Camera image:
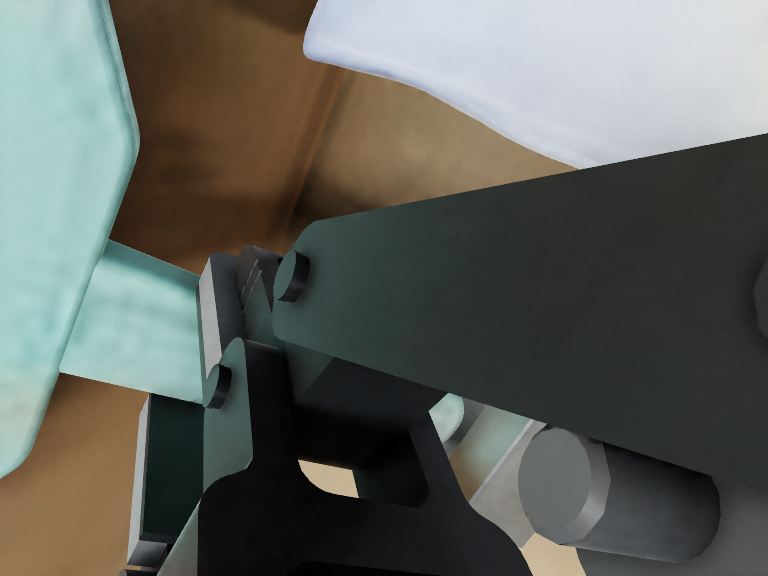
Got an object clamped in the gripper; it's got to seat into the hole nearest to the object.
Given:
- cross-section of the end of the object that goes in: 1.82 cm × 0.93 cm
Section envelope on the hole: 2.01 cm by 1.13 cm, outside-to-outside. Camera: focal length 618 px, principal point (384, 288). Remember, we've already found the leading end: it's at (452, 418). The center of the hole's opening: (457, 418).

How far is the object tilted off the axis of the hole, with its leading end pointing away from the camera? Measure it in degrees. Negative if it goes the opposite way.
2
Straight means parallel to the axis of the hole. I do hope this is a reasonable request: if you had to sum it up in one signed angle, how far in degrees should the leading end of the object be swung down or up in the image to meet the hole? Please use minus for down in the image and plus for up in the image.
+2°
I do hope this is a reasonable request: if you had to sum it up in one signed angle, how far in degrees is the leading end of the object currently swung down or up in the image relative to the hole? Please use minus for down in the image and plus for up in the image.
-2°
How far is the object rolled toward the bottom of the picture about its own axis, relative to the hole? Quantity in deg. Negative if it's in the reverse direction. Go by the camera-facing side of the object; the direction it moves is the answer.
-4
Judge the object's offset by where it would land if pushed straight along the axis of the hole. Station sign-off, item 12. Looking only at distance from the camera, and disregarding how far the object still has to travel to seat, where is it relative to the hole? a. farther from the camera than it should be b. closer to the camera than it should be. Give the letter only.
b
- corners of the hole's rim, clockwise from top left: (471, 370), (488, 402), (442, 467), (429, 433)
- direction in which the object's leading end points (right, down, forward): [0.84, 0.33, 0.43]
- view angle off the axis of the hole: 56°
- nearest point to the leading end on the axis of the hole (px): (447, 415)
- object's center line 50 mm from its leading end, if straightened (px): (240, 361)
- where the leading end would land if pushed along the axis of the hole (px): (462, 421)
